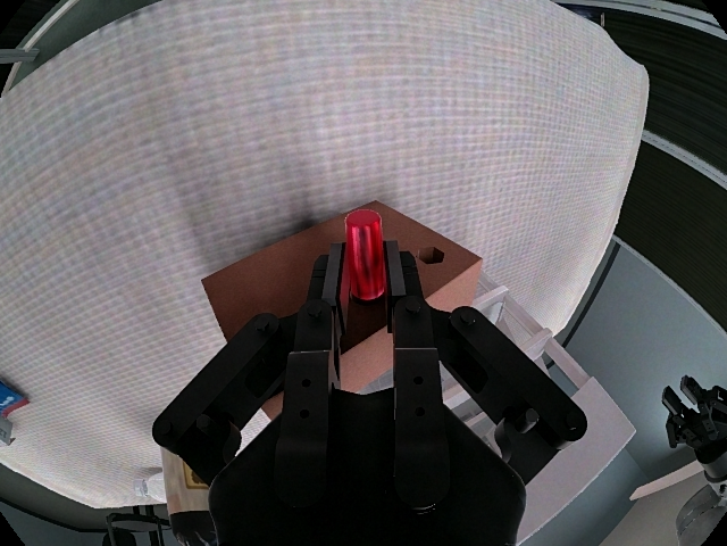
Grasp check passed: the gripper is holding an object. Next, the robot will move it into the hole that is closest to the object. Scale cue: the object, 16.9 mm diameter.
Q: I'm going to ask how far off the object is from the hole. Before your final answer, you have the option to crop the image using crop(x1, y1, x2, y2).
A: crop(310, 190, 440, 320)
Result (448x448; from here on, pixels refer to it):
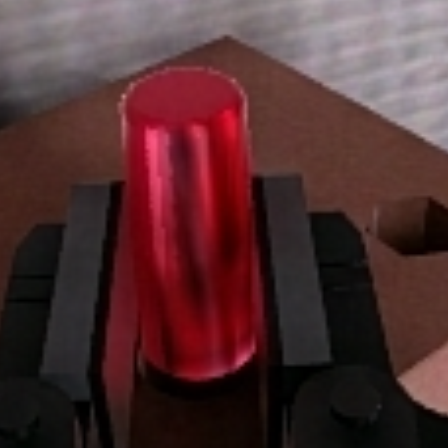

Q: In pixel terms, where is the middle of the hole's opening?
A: (198, 354)

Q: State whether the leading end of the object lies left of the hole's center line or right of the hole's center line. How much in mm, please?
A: 0.3 mm right

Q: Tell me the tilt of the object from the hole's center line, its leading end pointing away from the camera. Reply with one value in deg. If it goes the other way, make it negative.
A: 0

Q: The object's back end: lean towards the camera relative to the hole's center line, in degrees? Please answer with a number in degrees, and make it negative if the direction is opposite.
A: 0

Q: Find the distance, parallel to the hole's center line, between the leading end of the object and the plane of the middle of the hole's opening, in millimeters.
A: 1.2 mm

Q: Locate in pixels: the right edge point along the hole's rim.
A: (260, 350)

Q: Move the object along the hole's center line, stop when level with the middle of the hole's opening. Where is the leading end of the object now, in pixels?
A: (200, 344)

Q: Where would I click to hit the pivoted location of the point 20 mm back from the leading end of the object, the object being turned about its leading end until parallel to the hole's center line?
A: (191, 230)

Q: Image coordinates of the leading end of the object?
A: (199, 338)

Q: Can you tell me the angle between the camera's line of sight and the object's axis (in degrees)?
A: 46

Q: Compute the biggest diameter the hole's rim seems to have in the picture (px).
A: 123

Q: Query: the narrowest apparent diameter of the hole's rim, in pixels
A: 86

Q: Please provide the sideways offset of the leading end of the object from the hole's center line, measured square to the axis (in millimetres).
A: 2.3
